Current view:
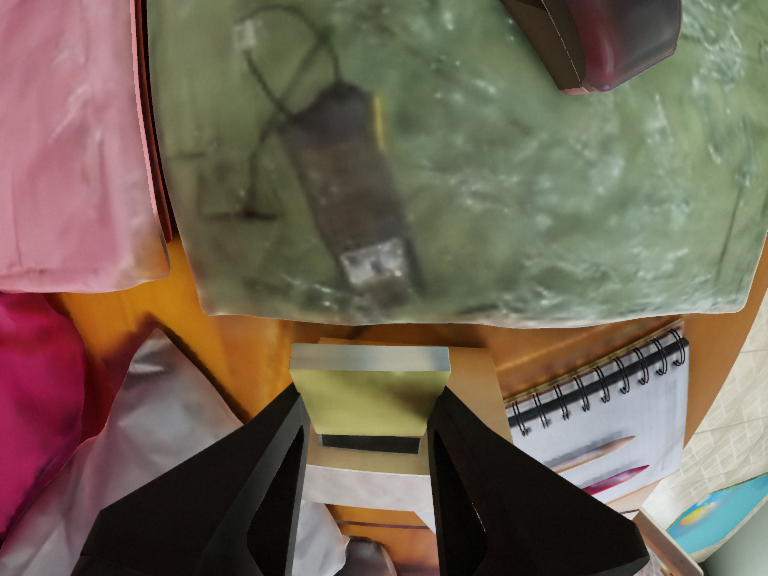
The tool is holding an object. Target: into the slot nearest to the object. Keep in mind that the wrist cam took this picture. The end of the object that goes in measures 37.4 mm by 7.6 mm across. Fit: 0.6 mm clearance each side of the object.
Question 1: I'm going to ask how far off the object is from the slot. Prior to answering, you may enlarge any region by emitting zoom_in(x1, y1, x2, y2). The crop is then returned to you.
zoom_in(220, 270, 480, 530)
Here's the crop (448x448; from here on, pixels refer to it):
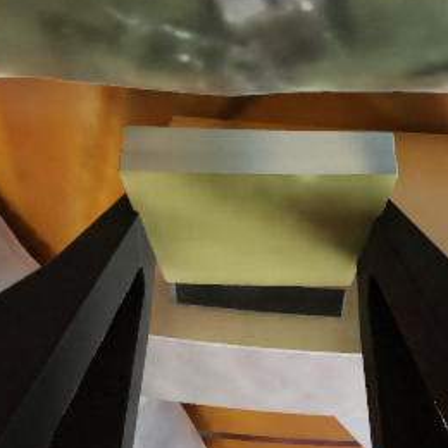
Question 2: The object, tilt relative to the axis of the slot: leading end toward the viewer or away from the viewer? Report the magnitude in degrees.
Away, 25°
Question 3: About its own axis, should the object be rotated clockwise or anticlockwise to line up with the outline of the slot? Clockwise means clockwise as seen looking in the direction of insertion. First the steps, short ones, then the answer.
Across its leading end, its midline runs from [166, 265] to [350, 269]
Matched to the slot, that would run from [167, 258] to [350, 276]
So it's rolled about 5° anticlockwise
Answer: Clockwise
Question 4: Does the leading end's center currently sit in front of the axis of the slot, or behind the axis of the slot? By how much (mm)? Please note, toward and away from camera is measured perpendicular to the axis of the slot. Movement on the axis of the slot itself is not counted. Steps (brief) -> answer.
Leading end at [258, 269], slot at [257, 298]
Gap along the axis ≈ 12.6 mm
Pushed straight in, it lands at [257, 307]
Its miss has a component of 9.8 px toward the viewer
Scale that way ≈ 3.47 px/mm
Offset = 9.8 / 3.47 = 2.8 mm
Answer: In front, 2.8 mm
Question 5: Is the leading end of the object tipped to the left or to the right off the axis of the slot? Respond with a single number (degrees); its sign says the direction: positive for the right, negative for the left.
0
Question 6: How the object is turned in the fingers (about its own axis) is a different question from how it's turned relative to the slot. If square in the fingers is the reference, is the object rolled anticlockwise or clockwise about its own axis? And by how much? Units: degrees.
0°
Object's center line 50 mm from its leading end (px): [259, 156]
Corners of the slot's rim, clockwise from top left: [173, 274], [345, 289], [345, 319], [166, 303]
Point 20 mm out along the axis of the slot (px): [258, 234]
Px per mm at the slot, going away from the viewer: 3.4
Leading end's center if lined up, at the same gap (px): [258, 259]
